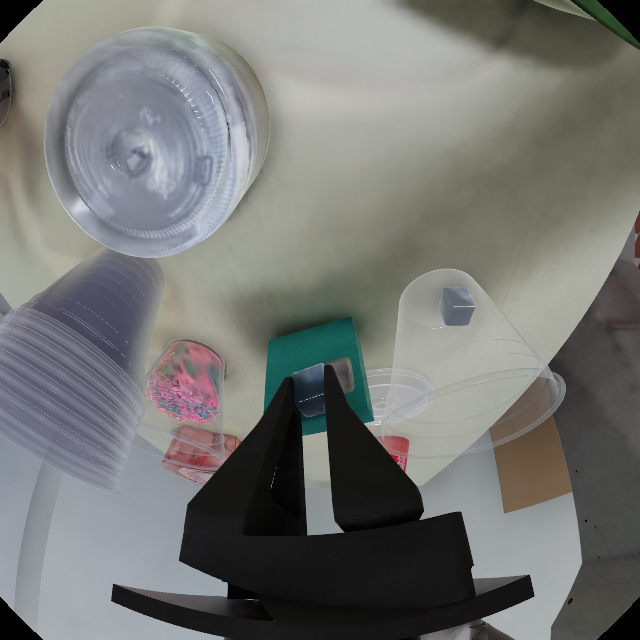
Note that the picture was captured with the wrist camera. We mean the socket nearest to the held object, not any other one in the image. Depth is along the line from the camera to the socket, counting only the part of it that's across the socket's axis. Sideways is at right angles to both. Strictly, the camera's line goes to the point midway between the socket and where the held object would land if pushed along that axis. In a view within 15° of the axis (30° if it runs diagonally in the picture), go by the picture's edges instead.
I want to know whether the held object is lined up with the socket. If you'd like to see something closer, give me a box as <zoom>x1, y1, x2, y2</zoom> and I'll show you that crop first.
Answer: <zoom>230, 280, 420, 470</zoom>
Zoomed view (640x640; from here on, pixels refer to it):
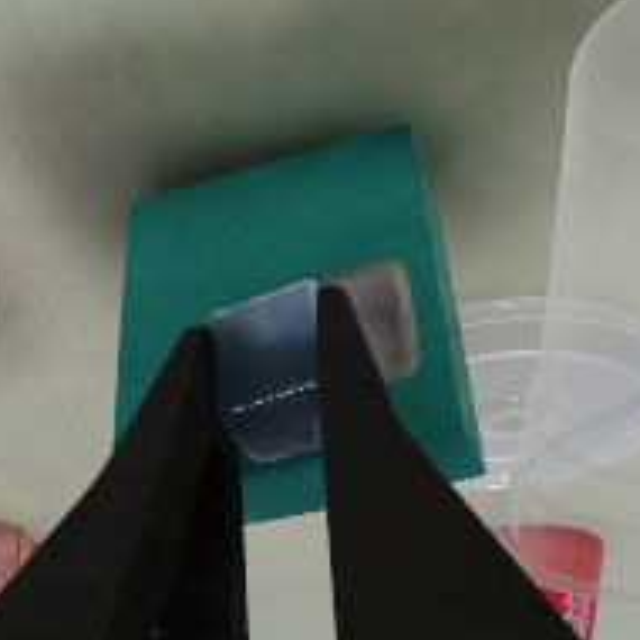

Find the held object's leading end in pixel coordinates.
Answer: [306, 398]

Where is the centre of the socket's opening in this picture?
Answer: [343, 329]

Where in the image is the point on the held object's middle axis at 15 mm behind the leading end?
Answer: [272, 354]

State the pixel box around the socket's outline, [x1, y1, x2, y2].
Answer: [282, 266, 410, 394]

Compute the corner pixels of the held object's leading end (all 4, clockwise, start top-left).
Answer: [241, 367], [352, 330], [378, 431], [259, 469]

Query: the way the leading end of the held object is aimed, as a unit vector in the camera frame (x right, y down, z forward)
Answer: [0.31, 0.62, 0.72]

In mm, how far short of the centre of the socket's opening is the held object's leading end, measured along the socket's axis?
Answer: 13.5 mm

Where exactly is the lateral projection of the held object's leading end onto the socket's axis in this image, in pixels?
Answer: [317, 286]

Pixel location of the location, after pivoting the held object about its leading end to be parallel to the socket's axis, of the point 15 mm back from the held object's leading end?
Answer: [269, 349]

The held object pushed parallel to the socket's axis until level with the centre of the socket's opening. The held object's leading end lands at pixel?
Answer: [335, 436]

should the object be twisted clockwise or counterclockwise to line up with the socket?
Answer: clockwise

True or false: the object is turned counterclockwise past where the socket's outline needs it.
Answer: True

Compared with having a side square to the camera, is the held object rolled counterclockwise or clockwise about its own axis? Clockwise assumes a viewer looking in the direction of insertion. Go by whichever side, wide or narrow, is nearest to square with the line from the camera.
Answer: clockwise

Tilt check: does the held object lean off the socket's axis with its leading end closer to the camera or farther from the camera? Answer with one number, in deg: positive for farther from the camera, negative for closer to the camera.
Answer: 4

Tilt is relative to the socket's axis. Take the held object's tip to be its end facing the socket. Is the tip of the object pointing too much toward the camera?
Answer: No

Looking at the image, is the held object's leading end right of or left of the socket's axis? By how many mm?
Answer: left, 11.0 mm

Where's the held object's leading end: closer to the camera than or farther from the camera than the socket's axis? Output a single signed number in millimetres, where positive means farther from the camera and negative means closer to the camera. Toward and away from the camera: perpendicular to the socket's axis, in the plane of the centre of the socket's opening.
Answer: -17.0

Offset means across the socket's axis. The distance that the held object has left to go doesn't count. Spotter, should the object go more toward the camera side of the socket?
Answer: No
